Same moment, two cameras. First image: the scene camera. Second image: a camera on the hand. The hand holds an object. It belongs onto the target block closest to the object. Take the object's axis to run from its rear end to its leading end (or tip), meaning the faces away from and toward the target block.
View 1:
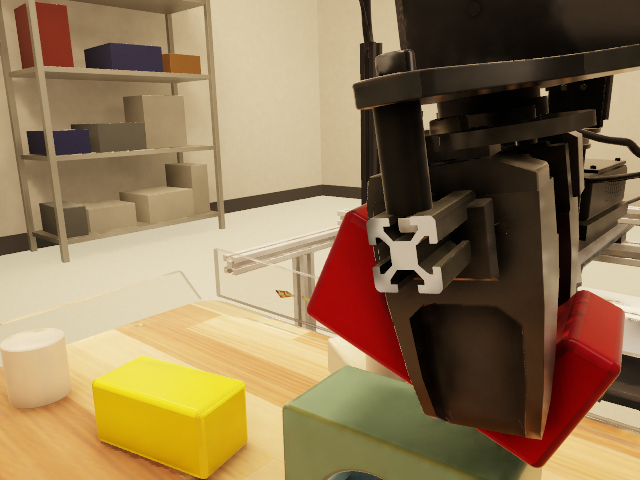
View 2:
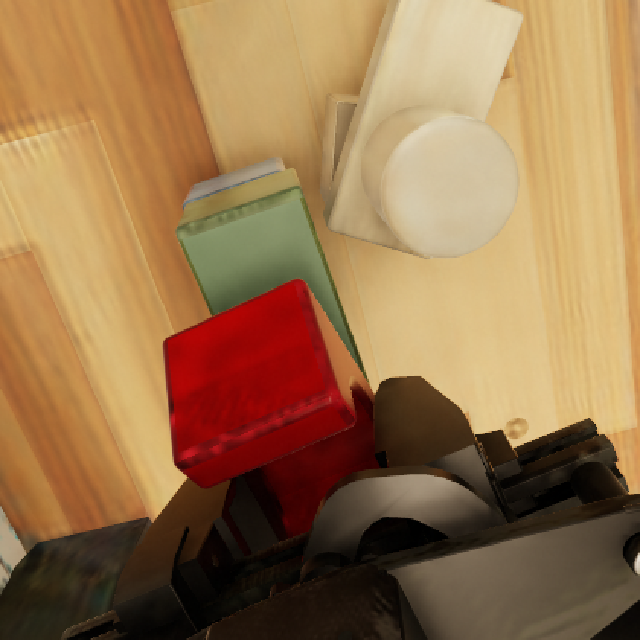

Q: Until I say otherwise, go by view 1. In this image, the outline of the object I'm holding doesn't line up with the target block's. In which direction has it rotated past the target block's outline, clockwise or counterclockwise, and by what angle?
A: Counterclockwise, 7°.
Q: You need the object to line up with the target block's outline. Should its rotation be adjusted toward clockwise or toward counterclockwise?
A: It should be adjusted toward clockwise.
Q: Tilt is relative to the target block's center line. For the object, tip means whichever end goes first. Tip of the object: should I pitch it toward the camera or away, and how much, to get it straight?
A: Toward, 12°
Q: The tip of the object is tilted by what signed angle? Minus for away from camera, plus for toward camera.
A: -12°
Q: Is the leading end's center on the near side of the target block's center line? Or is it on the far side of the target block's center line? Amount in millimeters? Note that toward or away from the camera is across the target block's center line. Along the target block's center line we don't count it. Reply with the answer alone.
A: Near side, 4.0 mm
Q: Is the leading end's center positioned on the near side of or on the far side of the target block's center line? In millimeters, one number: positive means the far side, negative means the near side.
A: -4.0
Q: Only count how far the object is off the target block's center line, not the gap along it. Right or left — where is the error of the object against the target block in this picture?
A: Right
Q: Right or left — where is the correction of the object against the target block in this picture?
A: Left
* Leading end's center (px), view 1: x=432, y=358
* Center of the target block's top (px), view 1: x=407, y=412
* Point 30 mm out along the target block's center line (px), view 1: x=408, y=301
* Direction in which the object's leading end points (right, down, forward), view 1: [-0.32, 0.83, 0.45]
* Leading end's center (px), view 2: x=292, y=387
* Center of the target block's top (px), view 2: x=283, y=328
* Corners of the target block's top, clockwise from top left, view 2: x=171, y=231, x=301, y=186, x=380, y=411, x=268, y=450
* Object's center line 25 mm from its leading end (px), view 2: x=317, y=486
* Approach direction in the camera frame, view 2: [-0.11, -0.38, 0.92]
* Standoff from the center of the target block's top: 17.2 mm
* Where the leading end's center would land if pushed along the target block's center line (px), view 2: x=289, y=354
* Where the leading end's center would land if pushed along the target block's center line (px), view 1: x=430, y=422
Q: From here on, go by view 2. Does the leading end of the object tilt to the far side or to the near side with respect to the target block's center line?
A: Near side
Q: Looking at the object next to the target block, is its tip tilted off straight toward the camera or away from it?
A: Its tip is tilted off toward the camera.
